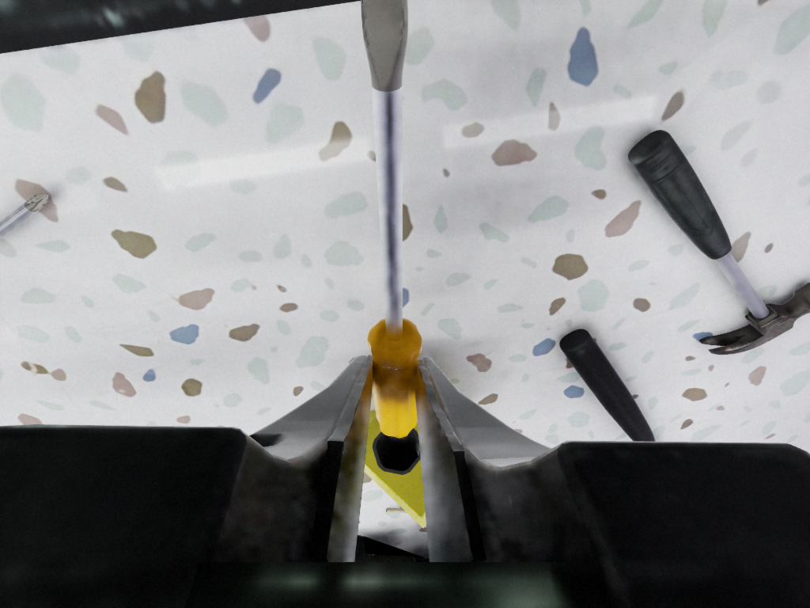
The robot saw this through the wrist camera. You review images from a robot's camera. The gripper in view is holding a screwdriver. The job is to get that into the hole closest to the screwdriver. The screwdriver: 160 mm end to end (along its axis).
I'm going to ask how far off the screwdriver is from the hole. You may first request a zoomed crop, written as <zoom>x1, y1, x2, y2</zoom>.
<zoom>320, 300, 530, 510</zoom>
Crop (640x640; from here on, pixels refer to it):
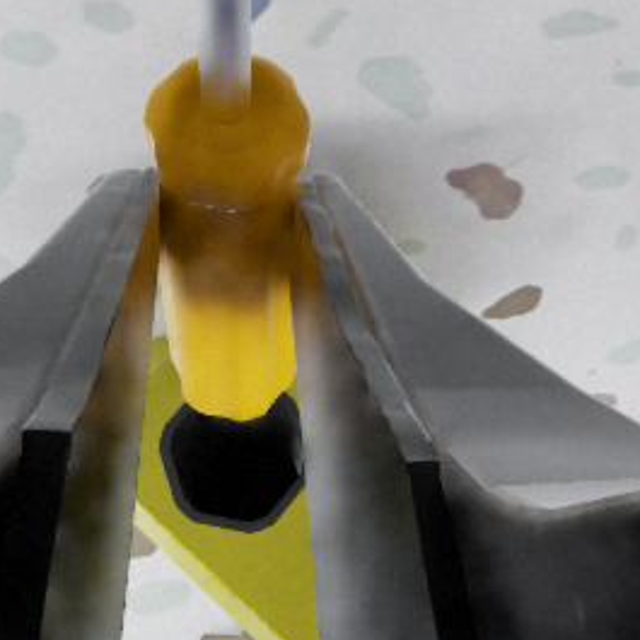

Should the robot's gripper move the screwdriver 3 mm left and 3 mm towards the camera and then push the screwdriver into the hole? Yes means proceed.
No. Swing the screwdriver's back end 4° left and 3° towards the camera, pivoting on its leading end. Then make that move, and push it straight in.

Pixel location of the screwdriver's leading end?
(234, 365)

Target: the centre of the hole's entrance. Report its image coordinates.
(236, 452)

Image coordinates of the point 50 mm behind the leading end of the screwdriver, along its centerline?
(229, 192)

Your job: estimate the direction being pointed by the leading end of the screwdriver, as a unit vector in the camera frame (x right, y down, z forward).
[-0.01, 0.61, 0.79]

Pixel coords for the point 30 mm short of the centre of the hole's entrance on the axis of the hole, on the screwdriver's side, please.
(222, 398)

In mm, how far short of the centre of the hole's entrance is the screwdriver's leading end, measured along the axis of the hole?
Can't tell exactly when looking along the axis: probably 19 to 42 mm. A side view would settle it.

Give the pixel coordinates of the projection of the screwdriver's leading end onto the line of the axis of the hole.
(220, 390)

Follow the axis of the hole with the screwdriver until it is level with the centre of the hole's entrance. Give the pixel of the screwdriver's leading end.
(248, 429)
